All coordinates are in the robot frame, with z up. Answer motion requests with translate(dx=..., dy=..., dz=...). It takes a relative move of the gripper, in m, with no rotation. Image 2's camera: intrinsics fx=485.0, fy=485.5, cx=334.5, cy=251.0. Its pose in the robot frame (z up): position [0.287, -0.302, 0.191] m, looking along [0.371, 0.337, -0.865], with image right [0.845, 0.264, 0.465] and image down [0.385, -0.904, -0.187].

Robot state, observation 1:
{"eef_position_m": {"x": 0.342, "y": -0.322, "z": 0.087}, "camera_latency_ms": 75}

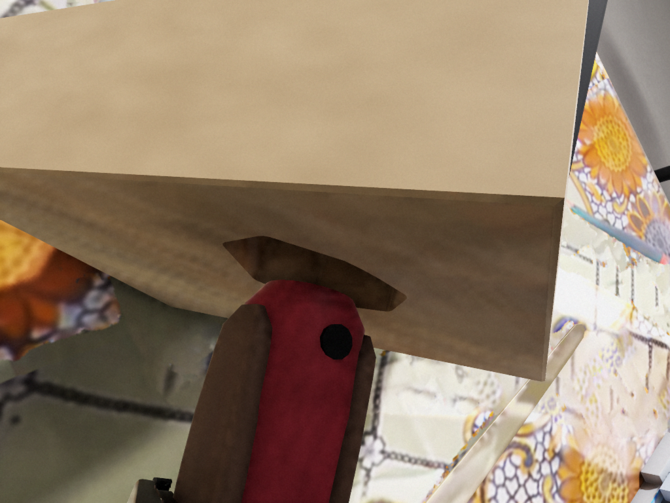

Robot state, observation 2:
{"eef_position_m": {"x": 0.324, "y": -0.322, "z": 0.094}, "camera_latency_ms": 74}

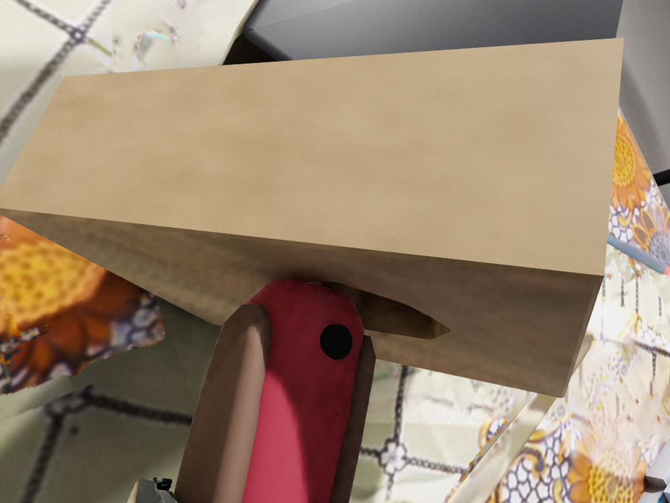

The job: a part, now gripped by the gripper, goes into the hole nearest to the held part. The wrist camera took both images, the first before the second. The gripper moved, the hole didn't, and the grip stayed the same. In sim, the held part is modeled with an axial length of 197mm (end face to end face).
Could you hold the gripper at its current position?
translate(dx=0.000, dy=0.000, dz=0.000)
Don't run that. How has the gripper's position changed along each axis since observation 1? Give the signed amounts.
{"x": -0.018, "y": 0.000, "z": 0.007}
